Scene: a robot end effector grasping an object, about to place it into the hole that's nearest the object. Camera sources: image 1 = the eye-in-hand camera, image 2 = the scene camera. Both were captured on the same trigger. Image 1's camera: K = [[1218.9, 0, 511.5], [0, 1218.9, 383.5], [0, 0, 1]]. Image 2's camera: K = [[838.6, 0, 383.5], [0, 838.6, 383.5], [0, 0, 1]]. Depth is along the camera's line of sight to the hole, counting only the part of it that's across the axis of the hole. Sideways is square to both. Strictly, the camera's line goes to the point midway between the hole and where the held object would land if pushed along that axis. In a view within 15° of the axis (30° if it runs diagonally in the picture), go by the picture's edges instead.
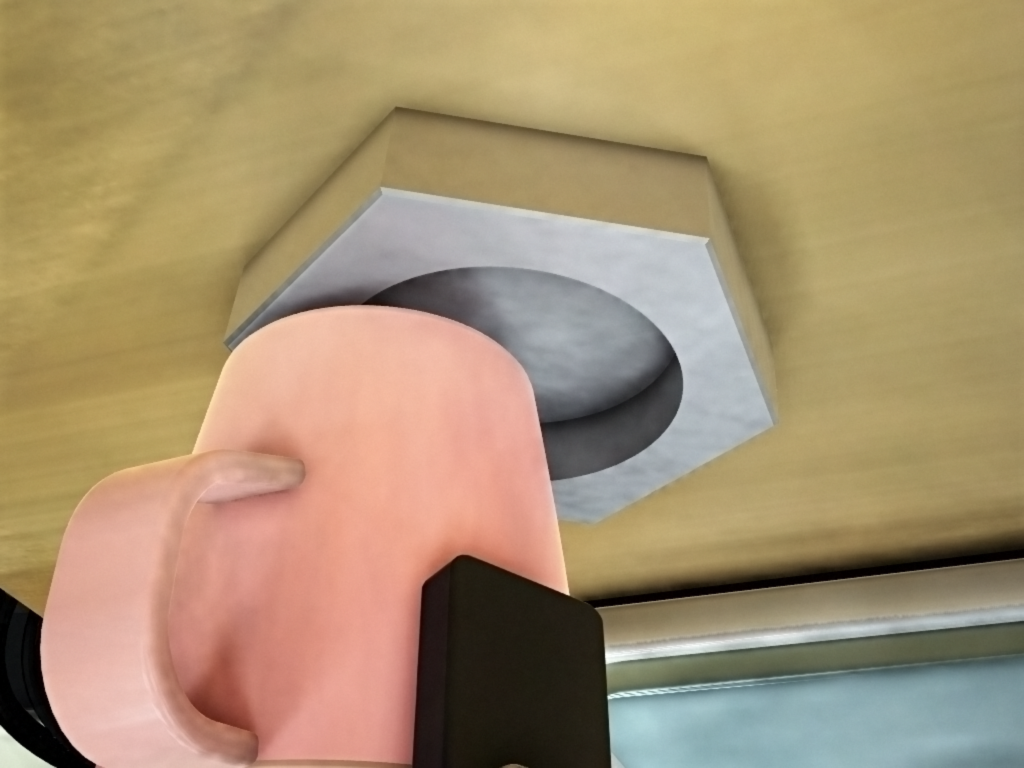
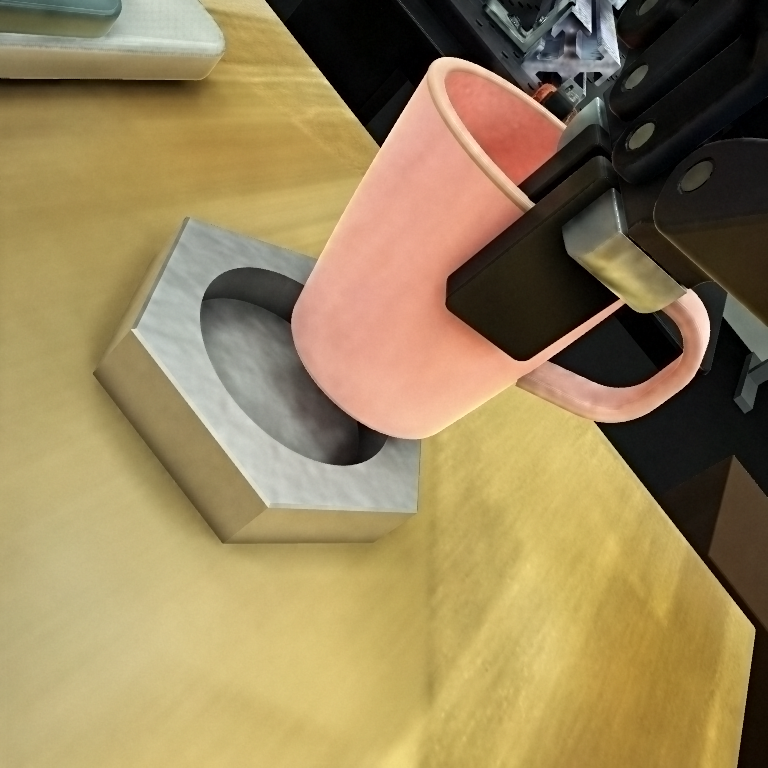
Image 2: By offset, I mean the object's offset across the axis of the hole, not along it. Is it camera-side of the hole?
No.
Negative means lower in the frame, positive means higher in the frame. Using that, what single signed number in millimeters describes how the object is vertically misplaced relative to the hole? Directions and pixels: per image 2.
-11.2 mm
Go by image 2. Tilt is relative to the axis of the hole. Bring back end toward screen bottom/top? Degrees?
Toward screen bottom, 6°
